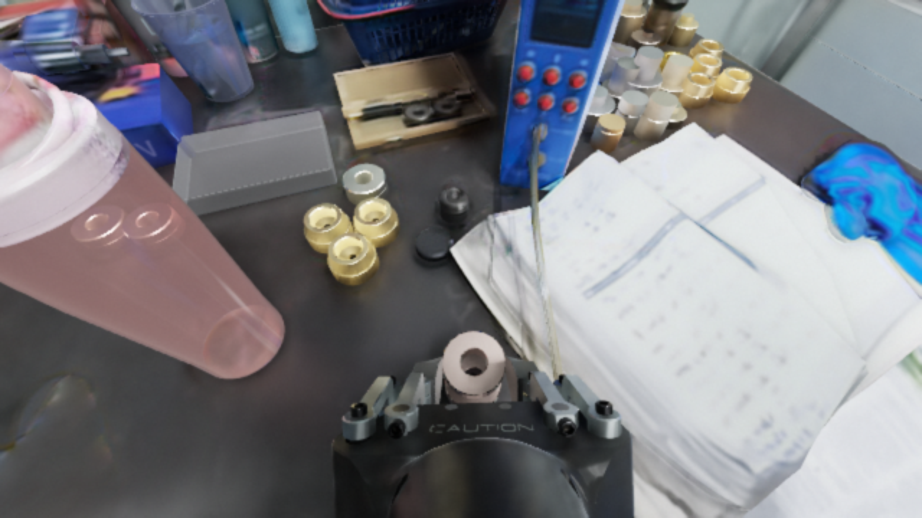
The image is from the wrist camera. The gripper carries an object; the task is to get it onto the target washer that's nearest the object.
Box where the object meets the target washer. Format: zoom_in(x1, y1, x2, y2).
zoom_in(380, 290, 530, 440)
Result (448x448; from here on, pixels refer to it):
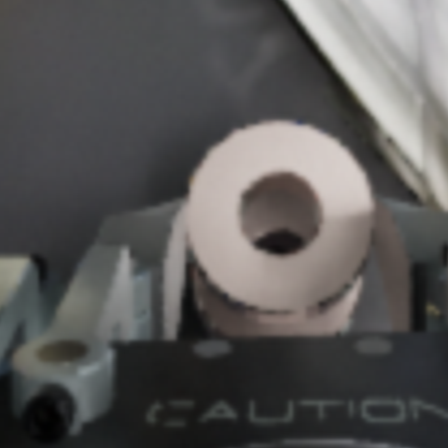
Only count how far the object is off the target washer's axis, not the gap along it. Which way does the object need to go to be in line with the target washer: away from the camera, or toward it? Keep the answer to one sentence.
It needs to go toward the camera.
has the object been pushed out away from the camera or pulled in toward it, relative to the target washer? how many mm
pushed out away from the camera, 3.1 mm
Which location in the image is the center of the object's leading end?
(279, 227)
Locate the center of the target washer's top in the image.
(277, 266)
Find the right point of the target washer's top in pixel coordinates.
(364, 279)
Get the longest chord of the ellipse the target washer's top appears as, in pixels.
178
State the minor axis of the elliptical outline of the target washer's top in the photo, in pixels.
169
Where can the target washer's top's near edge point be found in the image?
(266, 358)
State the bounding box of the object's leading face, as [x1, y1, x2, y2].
[188, 138, 371, 324]
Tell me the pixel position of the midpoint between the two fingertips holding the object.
(279, 212)
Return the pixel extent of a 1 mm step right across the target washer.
4.4
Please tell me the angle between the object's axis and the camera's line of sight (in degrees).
12
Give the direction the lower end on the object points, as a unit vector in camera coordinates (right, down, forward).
[0.02, 0.49, 0.87]
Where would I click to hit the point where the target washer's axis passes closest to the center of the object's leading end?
(280, 241)
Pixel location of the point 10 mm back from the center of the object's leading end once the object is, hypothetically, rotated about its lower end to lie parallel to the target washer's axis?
(280, 212)
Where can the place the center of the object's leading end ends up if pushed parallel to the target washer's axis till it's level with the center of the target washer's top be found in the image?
(276, 253)
